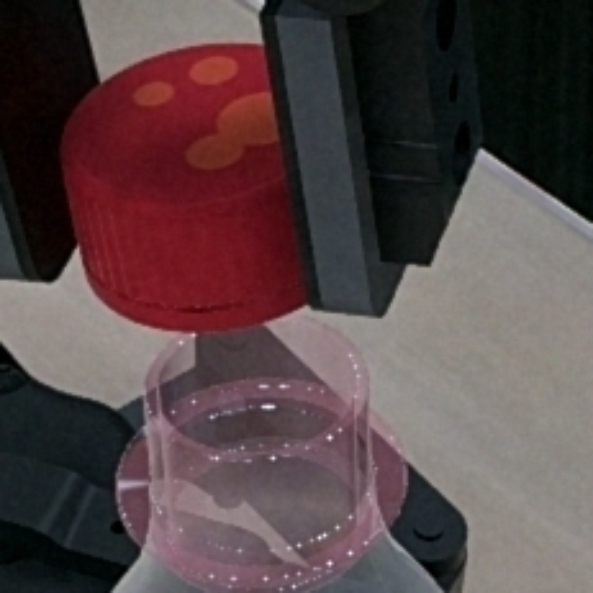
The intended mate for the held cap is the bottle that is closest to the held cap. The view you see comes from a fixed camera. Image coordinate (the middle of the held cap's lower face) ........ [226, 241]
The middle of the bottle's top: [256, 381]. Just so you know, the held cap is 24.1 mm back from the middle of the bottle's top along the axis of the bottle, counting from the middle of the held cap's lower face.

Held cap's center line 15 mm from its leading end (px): [201, 123]
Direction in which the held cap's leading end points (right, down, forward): [0.09, 0.77, 0.64]
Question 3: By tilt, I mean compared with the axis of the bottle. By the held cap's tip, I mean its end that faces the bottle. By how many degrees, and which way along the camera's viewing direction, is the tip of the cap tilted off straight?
2° toward the camera
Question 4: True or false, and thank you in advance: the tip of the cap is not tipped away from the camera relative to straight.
True
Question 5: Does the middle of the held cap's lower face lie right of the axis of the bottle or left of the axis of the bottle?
Left
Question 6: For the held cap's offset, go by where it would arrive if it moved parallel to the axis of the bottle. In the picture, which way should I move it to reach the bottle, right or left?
right
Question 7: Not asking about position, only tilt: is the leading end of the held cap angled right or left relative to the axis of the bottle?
Right
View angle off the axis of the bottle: 47°
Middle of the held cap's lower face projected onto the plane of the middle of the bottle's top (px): [242, 411]
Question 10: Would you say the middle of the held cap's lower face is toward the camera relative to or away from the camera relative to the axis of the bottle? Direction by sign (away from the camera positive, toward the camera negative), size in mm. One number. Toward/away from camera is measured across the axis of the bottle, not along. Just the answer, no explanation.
-4.6
